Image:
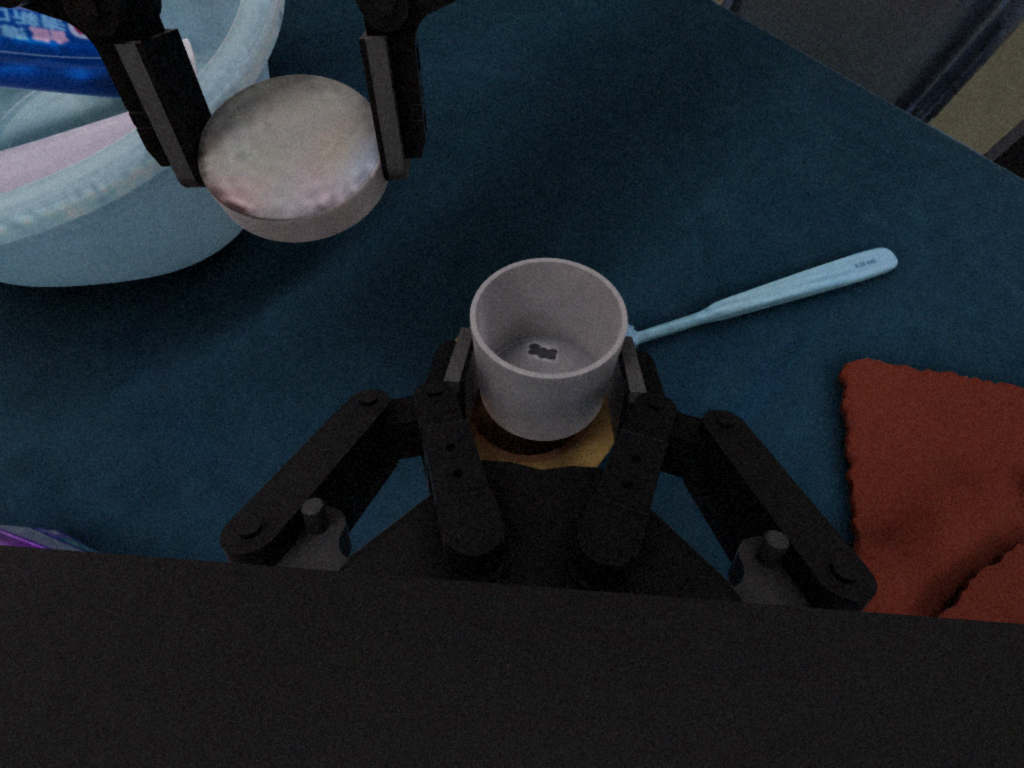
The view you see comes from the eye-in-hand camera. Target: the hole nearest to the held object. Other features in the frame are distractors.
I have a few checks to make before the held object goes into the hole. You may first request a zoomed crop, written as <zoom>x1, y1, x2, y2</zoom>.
<zoom>350, 270, 640, 560</zoom>
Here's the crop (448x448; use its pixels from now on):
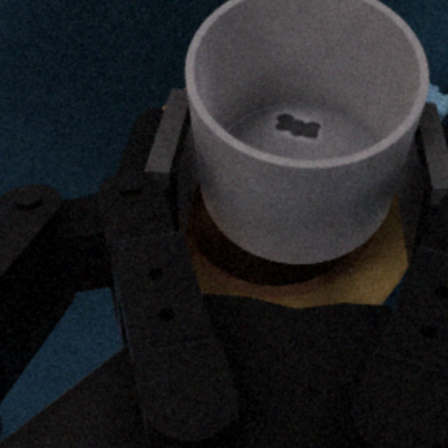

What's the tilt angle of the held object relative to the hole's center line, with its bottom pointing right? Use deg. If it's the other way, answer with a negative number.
2

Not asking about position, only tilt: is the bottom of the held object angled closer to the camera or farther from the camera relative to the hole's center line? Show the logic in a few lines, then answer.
If it were straight, the held object would be seen about 21° from end-on
It's seen about 33° from end-on
Its upper end leans 33 - 21 = 12° farther from the camera, so its bottom points closer to the camera
Final answer: Closer
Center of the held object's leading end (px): (296, 182)
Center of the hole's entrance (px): (274, 192)
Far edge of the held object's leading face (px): (305, 108)
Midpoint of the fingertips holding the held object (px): (299, 137)
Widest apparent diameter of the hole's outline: 191 px
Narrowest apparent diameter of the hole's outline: 179 px
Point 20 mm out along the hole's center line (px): (276, 163)
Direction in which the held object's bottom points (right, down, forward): [0.00, 0.54, 0.84]
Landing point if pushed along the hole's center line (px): (294, 192)
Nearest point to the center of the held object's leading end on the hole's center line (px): (275, 181)
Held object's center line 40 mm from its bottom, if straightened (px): (307, 113)
